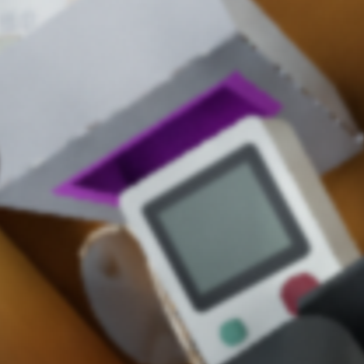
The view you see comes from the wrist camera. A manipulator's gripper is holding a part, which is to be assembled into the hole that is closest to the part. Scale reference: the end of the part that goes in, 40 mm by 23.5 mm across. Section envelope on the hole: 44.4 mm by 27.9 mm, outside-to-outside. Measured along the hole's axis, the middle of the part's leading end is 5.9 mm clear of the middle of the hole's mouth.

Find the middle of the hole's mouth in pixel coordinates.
[174, 147]
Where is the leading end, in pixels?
[203, 154]
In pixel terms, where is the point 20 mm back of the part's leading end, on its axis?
[242, 226]
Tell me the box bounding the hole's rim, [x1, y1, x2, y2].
[69, 85, 268, 199]
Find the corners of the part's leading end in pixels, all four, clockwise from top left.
[116, 196], [254, 112], [283, 116], [160, 189]
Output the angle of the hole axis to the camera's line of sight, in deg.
67
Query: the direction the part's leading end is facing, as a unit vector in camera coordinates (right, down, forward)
[-0.48, -0.88, 0.03]
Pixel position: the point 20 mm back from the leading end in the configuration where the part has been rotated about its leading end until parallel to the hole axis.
[238, 225]
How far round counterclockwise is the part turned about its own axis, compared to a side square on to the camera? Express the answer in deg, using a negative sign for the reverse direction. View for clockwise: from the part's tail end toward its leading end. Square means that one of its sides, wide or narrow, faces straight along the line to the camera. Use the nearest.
20
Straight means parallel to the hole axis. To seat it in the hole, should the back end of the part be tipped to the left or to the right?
left
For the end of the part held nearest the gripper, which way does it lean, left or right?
right
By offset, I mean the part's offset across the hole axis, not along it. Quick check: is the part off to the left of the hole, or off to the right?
It's off to the right.
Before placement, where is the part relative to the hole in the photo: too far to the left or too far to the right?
It's too far to the right.
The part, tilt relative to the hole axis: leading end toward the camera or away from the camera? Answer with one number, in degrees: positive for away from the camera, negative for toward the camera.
-11
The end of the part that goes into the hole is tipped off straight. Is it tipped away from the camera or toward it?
toward
